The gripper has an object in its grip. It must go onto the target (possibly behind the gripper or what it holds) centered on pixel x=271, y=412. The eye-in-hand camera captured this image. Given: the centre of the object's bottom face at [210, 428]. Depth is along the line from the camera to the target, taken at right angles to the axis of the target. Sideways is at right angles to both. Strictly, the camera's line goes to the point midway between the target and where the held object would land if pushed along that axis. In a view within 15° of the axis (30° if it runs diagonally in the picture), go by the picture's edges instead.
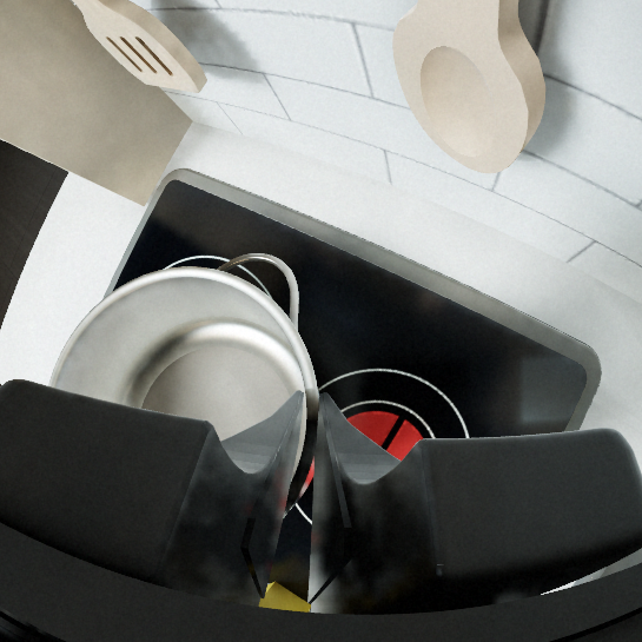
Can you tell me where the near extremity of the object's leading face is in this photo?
[309, 401]
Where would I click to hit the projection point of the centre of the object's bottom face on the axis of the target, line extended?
[256, 417]
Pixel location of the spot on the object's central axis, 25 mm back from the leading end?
[186, 421]
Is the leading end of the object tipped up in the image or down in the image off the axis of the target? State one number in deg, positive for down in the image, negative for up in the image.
+13
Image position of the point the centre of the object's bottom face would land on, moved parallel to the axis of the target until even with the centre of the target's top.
[228, 422]
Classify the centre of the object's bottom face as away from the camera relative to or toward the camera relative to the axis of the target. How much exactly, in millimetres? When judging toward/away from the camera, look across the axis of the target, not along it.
away, 25.1 mm
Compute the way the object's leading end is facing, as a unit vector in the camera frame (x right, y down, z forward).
[0.29, 0.48, 0.83]
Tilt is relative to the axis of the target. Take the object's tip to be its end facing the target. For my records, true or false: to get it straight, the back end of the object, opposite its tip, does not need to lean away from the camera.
False
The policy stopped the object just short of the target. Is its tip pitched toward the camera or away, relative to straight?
Its tip is pitched away from the camera.
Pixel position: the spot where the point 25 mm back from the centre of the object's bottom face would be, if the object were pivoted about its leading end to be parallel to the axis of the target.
[181, 435]
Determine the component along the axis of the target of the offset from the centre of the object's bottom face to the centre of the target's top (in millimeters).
19.0 mm
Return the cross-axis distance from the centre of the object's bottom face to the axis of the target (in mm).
25.1 mm
